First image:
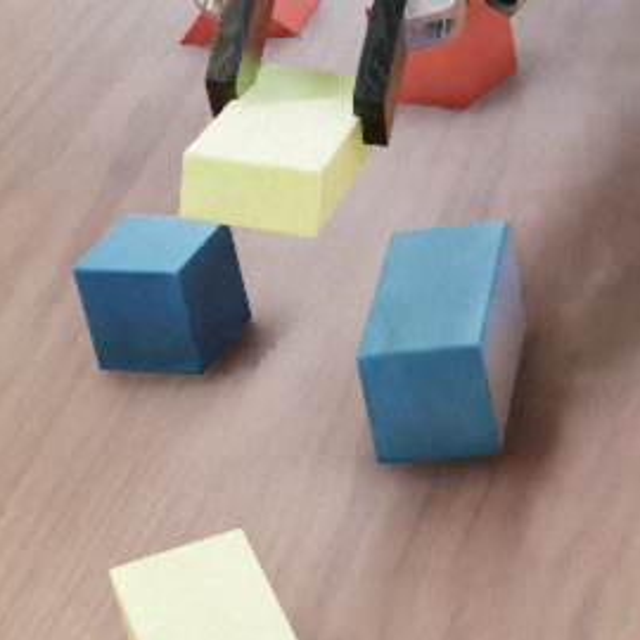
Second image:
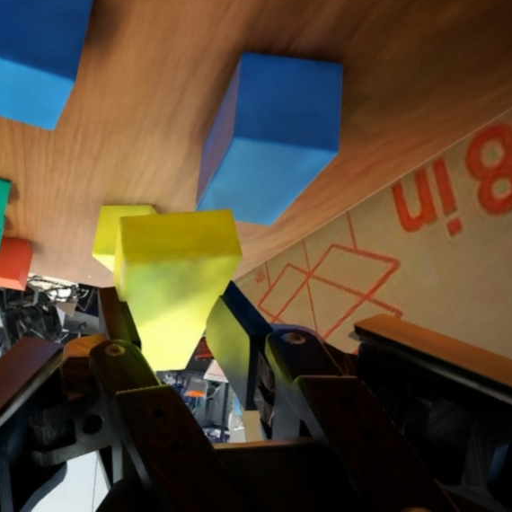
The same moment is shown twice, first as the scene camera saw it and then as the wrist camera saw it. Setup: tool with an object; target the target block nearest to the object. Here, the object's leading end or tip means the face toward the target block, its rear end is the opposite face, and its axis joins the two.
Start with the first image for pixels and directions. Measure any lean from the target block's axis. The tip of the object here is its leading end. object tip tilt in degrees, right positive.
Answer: -17

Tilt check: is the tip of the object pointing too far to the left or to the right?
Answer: left

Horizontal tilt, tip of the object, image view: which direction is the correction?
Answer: Right

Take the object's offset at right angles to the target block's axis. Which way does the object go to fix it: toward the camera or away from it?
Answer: Away from the camera, 2.9 mm.

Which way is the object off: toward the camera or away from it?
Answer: Toward the camera, 2.9 mm.

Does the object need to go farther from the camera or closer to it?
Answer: Farther from the camera, by 2.9 mm.

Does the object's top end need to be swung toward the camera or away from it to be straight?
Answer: The top end needs to be swung toward the camera.

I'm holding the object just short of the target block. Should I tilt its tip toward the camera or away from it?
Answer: Away from the camera.

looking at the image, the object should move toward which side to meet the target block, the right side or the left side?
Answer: the right side

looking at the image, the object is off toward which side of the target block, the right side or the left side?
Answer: the left side
